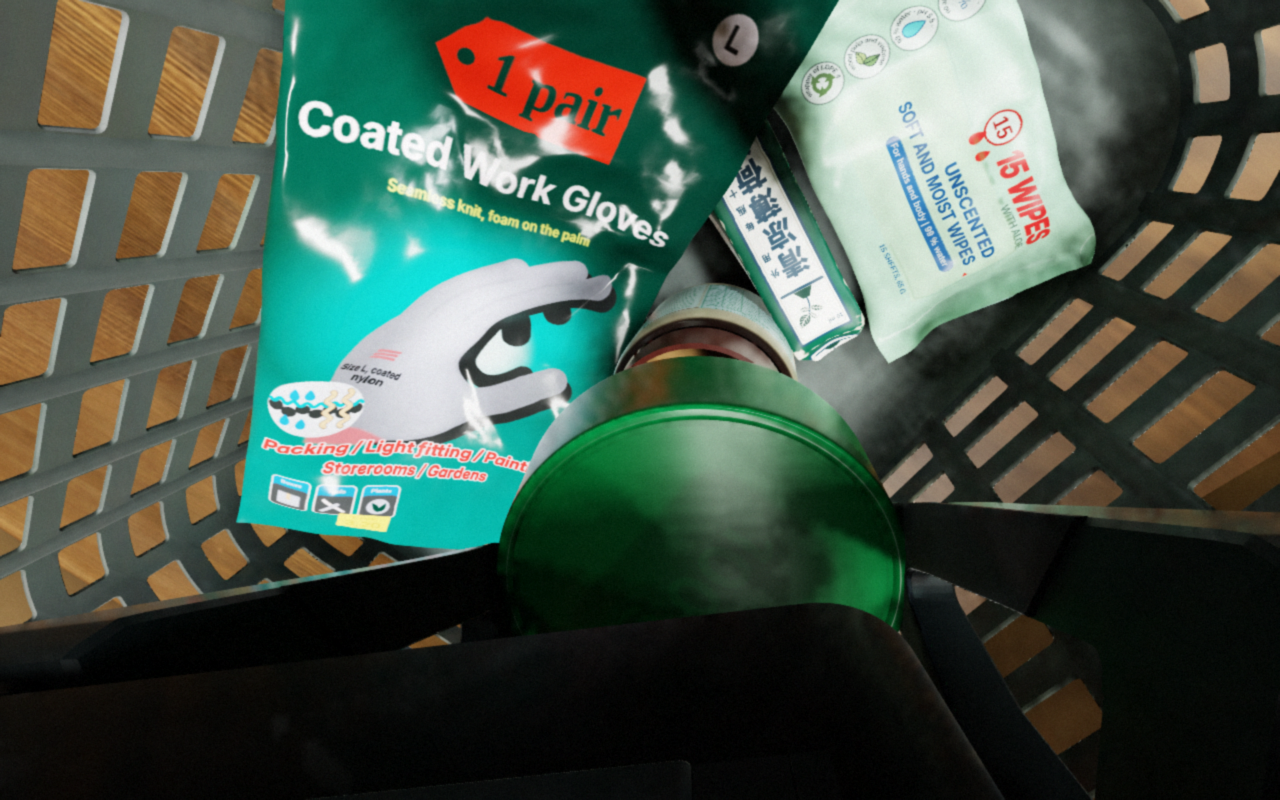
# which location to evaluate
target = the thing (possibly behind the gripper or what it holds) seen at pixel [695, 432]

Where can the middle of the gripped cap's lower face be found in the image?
(696, 522)

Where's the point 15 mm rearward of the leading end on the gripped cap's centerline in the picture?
(697, 572)

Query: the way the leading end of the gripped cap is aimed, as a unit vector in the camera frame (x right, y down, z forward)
[0.07, -0.38, 0.92]

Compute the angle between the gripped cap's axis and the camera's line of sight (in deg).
33 deg

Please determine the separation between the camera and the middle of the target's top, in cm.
19.6 cm

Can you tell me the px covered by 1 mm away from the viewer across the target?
2.8

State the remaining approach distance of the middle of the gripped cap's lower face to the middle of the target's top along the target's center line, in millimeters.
77 mm

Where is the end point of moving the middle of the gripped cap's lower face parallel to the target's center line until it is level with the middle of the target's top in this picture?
(721, 384)

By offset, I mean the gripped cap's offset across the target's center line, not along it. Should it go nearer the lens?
No

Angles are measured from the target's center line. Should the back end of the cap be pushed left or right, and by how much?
Left, 7°

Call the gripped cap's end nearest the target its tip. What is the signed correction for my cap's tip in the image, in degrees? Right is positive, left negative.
7°

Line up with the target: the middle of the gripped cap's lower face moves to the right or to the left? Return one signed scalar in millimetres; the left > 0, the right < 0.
5

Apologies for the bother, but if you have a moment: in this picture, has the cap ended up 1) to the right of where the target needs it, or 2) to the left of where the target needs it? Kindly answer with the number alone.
1
